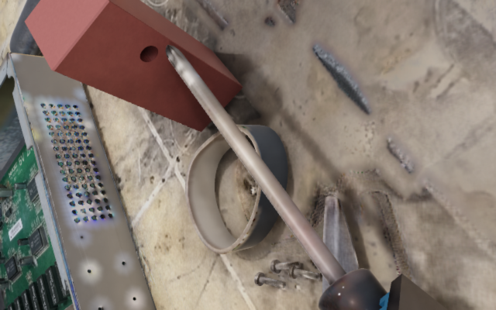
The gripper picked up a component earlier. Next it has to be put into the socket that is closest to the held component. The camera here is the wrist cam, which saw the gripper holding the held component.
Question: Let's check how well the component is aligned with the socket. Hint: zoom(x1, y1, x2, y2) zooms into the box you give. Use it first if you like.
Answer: zoom(110, 0, 230, 120)
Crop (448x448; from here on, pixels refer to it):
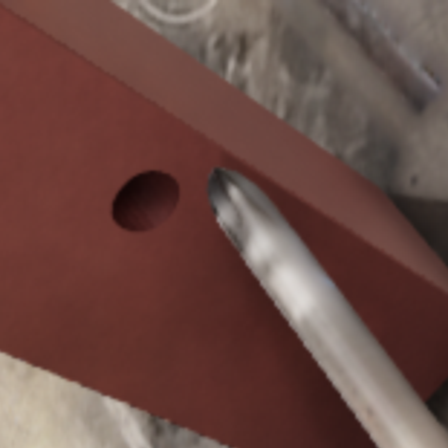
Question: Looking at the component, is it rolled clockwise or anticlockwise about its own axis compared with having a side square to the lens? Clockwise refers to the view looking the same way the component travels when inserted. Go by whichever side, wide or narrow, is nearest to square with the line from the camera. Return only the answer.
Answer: anticlockwise
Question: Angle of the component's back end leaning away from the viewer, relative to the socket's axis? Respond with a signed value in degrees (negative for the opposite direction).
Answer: 1
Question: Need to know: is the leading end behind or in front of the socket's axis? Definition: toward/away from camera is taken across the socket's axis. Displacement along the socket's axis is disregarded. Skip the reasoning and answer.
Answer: in front
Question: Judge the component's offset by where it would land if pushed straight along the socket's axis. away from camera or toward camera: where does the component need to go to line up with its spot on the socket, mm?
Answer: away from camera, 2 mm
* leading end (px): x=215, y=170
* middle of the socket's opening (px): x=146, y=201
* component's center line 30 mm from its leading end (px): x=368, y=383
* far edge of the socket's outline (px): x=163, y=223
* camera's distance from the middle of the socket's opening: 17.3 cm
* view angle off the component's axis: 46°
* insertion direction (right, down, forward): [-0.54, -0.69, 0.48]
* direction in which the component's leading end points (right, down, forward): [-0.52, -0.72, 0.47]
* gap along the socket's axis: 0.004 m
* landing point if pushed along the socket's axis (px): x=194, y=145
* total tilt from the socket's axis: 2°
